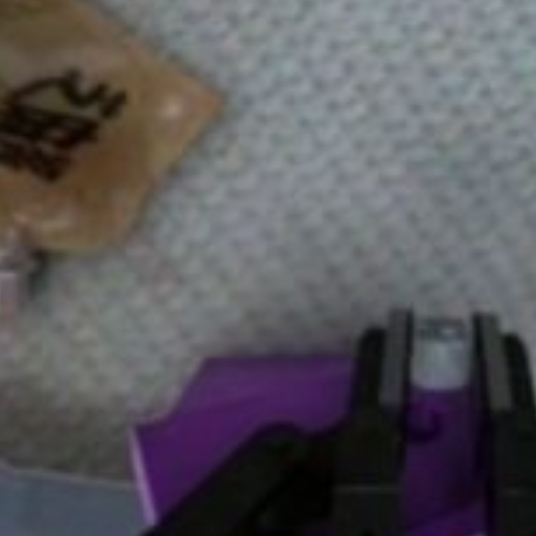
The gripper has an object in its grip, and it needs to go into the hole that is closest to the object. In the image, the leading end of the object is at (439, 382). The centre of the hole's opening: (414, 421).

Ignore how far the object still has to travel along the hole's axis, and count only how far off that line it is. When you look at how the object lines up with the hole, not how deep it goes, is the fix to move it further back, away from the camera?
Yes
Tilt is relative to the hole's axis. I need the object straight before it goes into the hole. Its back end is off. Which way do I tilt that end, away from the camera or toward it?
Toward the camera.
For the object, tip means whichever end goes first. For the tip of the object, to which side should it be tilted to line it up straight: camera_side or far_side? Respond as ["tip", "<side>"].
["tip", "far_side"]
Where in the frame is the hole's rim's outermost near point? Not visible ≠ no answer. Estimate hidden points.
(410, 443)
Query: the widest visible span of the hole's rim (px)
61 px
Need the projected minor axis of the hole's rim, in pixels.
42 px
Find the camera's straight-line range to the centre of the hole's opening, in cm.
20.6 cm
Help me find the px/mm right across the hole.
3.6
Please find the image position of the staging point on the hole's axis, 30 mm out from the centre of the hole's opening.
(428, 332)
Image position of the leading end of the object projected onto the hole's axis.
(421, 373)
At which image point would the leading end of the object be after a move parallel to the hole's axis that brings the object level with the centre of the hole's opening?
(431, 430)
